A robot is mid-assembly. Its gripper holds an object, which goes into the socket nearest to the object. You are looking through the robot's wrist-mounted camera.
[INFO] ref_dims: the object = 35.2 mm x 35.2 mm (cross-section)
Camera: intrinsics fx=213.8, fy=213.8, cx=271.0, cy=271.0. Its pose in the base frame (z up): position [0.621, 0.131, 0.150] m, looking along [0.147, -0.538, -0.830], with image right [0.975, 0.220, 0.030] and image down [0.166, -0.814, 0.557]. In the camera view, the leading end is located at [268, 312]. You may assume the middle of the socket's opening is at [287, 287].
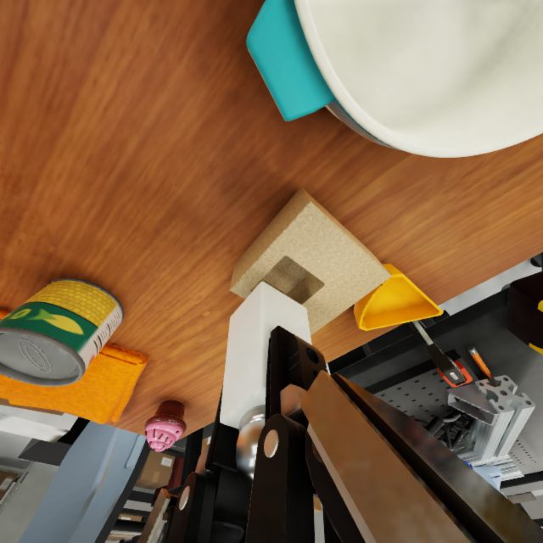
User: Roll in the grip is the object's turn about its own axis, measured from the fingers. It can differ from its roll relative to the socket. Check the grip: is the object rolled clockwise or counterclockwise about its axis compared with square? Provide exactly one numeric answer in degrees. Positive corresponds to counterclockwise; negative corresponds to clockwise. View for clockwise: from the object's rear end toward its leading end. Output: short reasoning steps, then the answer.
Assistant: Across its leading end, its midline runs from [244, 299] to [289, 324]
Square in the fingers, that would run from [245, 299] to [289, 324]
So it's rolled about 1° counterclockwise
=> 1
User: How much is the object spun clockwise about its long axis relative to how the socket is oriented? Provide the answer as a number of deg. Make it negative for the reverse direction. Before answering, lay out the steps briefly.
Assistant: Across its leading end, its midline runs from [244, 299] to [289, 324]
Matched to the socket, that would run from [245, 298] to [288, 325]
So it's rolled about 2° counterclockwise
=> -2
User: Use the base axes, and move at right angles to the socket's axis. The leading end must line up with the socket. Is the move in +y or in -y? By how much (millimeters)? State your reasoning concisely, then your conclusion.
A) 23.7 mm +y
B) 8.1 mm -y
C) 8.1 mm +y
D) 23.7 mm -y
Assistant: Move right ≈ 14.2 mm, along [0.95, 0.30, 0.00]
Move away from the camera ≈ -4.0 mm, along [0.30, -0.95, 0.00]
y: 14.2 × 0.3 + -4.0 × -0.95 = 8.1 mm
=> C
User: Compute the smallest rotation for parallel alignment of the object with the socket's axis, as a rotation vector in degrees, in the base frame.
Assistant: [4, 1, 0]
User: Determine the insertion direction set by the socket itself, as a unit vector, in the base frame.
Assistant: [0.00, 0.00, -1.00]
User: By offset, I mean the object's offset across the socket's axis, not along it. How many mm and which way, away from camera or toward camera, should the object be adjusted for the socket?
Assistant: 4.0 mm toward the camera.
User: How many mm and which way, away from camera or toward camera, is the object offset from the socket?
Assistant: 4.0 mm away from the camera.
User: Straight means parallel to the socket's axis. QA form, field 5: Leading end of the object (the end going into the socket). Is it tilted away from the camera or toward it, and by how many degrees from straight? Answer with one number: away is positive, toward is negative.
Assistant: 4°
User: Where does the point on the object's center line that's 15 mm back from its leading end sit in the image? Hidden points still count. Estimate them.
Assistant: [268, 330]
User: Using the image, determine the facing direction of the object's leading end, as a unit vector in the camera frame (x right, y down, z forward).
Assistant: [-0.03, -0.50, 0.87]
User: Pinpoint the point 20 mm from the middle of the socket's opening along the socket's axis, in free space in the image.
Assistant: [290, 308]
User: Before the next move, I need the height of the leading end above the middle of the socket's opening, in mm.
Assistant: 18.1 mm
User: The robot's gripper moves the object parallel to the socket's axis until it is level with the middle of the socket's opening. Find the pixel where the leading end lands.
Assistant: [267, 294]
